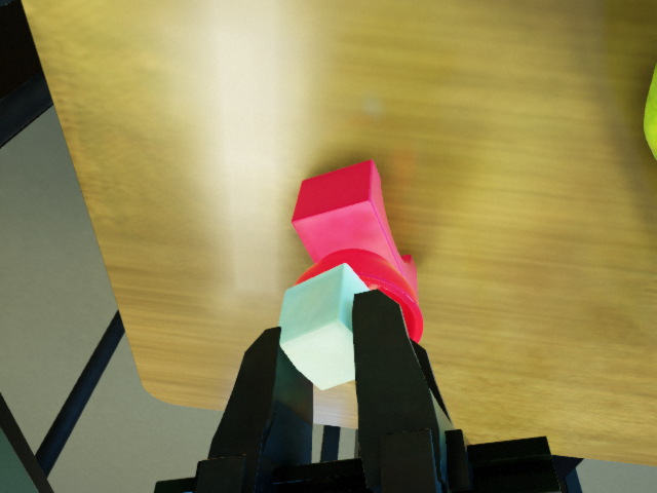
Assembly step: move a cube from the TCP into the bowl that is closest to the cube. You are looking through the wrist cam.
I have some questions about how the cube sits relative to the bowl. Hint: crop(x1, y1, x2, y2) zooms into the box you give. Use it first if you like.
crop(180, 160, 450, 430)
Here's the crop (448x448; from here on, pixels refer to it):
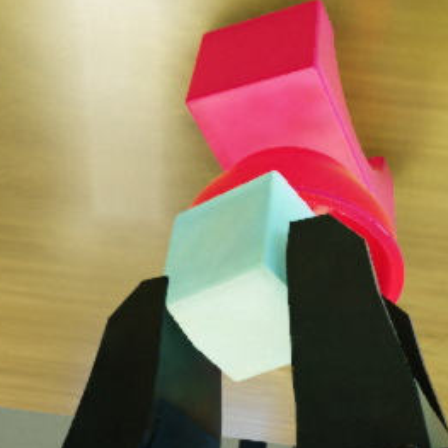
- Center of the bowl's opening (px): [284, 276]
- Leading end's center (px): [260, 229]
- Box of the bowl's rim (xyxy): [179, 200, 391, 340]
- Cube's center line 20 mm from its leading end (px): [251, 314]
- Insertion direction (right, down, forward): [0.10, -0.65, 0.76]
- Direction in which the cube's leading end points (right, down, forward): [0.09, -0.64, 0.76]
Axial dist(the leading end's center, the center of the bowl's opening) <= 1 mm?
Yes
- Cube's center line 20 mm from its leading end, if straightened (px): [249, 315]
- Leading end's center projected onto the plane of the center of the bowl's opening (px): [260, 226]
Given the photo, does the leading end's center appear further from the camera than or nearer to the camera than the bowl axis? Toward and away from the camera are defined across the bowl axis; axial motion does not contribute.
Nearer
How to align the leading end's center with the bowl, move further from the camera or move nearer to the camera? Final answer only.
Further
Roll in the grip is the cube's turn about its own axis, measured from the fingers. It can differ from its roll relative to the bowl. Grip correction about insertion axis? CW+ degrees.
+12°
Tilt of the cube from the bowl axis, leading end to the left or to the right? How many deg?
Left, 1 degree
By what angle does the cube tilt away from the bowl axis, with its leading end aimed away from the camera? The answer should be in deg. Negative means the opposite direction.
+1
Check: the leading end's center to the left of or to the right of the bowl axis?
Left
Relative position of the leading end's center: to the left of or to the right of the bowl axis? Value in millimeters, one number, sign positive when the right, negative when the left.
-5.7
